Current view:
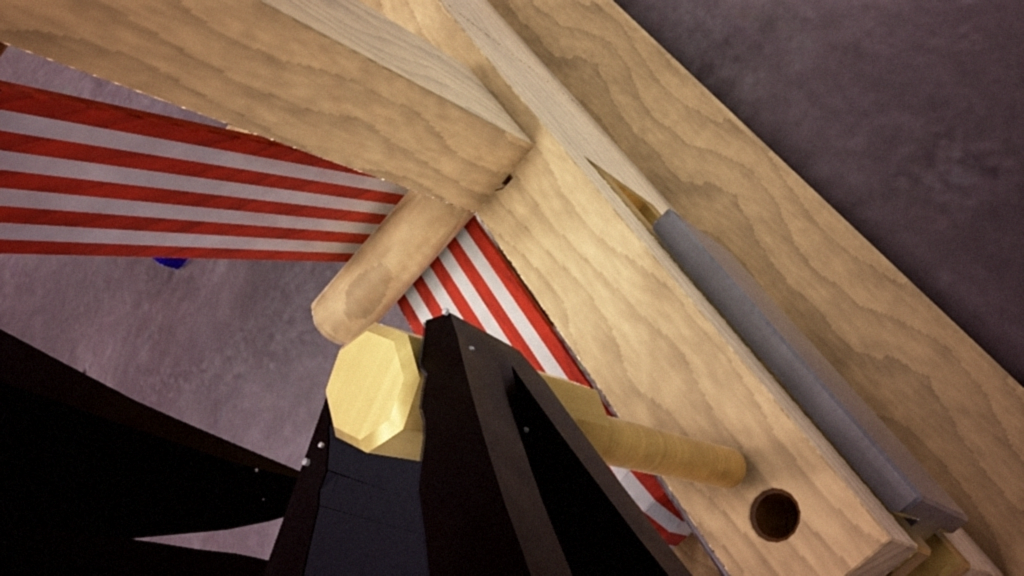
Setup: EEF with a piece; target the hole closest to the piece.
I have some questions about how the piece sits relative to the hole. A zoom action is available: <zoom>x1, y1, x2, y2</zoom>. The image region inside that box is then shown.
<zoom>640, 356, 860, 576</zoom>
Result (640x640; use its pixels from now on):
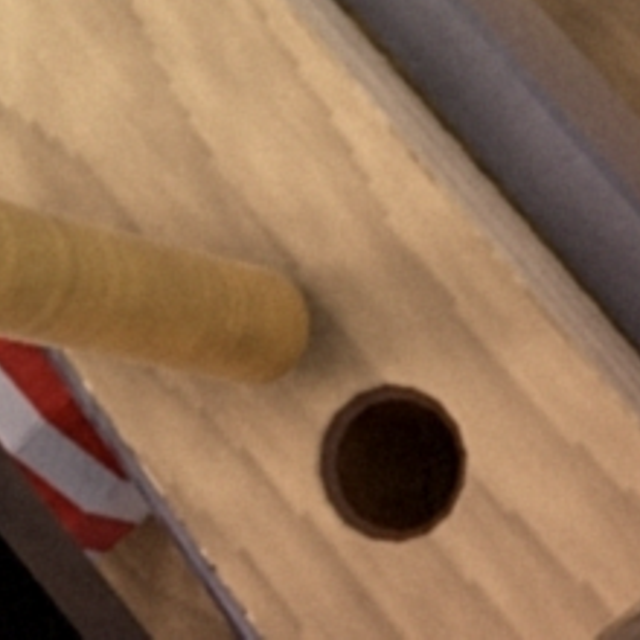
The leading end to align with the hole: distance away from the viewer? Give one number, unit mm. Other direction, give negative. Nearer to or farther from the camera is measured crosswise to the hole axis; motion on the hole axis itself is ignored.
-7.7
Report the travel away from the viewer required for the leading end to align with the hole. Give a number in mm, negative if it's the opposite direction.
-7.7
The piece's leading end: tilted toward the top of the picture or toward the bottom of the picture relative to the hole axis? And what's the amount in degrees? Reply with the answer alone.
3° up
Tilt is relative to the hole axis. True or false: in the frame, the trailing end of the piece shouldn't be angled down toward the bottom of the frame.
True
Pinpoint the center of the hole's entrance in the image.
(390, 462)
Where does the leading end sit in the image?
(266, 329)
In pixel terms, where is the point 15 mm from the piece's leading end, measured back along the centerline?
(123, 296)
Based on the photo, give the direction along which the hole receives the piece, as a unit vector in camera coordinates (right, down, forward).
[0.60, 0.29, 0.74]
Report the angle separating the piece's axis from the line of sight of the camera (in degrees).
27
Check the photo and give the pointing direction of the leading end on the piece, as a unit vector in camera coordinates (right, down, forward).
[0.61, 0.24, 0.75]
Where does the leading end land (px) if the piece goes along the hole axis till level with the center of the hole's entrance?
(281, 334)
